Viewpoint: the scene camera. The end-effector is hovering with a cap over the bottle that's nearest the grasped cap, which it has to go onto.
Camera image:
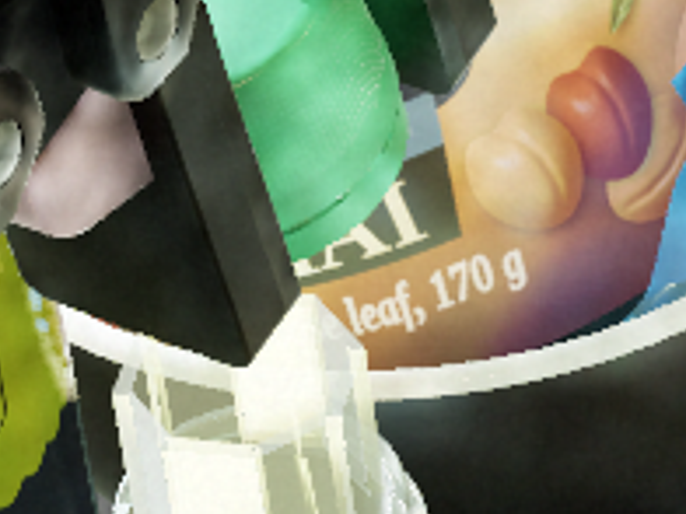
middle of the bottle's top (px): [238, 371]
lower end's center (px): [259, 160]
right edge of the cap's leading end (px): [408, 115]
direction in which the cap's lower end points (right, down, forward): [0.27, 0.66, 0.71]
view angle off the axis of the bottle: 47°
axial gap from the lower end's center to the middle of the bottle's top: 17.3 mm
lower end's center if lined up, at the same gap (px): [212, 211]
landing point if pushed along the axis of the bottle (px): [284, 321]
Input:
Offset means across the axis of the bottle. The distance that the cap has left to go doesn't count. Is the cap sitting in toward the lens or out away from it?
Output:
out
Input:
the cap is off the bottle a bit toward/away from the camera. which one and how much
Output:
away, 5.0 mm
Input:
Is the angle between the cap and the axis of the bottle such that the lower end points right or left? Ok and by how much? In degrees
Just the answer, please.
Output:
right, 11°
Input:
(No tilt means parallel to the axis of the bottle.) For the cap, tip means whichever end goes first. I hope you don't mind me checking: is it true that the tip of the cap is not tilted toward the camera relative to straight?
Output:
Yes
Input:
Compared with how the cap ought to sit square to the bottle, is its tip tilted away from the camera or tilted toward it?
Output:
Away from the camera
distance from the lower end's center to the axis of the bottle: 6.5 mm
